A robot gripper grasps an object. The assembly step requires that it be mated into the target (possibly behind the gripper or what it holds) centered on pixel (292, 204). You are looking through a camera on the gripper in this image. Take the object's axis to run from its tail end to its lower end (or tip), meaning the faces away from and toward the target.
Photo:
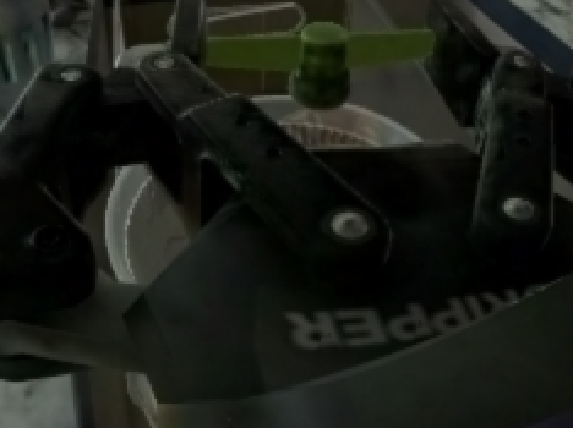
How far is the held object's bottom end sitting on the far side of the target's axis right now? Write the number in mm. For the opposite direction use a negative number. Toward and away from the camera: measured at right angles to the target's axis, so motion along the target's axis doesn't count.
11.6
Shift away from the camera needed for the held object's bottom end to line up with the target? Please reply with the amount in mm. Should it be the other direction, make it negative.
-11.6
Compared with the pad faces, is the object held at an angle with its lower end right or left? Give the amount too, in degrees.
right, 3 degrees
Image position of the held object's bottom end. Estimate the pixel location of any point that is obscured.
(319, 96)
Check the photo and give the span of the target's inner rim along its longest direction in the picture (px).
348 px
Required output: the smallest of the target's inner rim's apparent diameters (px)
259 px
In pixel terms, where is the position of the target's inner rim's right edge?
(464, 213)
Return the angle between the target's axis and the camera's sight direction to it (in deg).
43 degrees
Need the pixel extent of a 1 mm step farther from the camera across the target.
2.3
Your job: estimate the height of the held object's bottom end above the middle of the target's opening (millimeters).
34.6 mm
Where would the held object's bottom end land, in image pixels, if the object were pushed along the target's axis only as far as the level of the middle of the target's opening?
(310, 179)
